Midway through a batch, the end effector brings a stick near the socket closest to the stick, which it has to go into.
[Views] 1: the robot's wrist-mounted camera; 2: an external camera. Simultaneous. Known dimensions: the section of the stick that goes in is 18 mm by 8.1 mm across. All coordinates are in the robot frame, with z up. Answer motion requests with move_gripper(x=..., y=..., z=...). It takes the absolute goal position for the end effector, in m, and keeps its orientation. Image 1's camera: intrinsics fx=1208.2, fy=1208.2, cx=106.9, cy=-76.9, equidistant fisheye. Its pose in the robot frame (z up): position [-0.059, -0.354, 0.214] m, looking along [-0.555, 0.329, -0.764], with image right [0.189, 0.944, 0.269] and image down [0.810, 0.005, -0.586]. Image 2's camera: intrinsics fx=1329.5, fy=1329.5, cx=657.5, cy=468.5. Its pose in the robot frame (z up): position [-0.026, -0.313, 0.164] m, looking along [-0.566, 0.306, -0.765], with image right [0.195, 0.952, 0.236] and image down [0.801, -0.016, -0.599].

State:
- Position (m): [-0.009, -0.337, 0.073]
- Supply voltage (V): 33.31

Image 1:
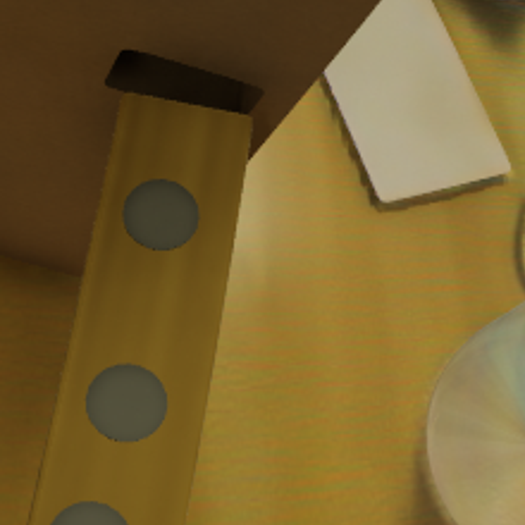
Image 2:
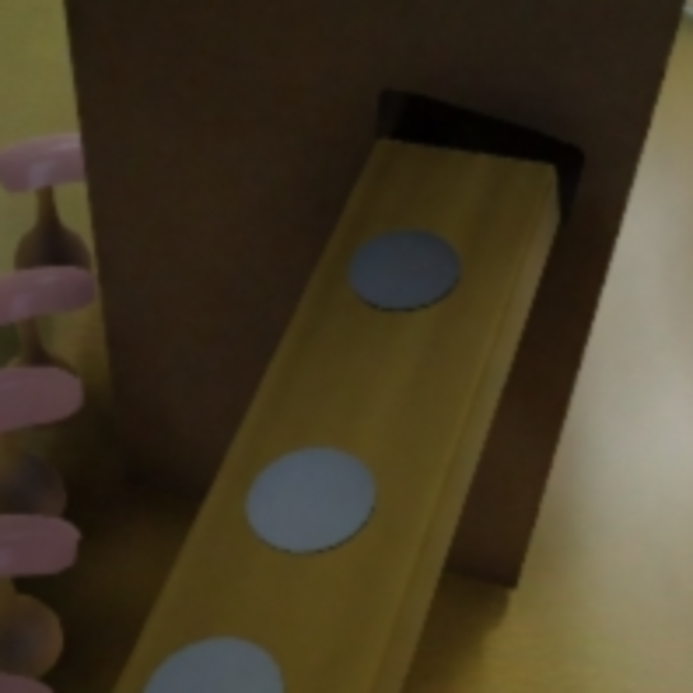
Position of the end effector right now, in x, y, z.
[-0.009, -0.337, 0.073]
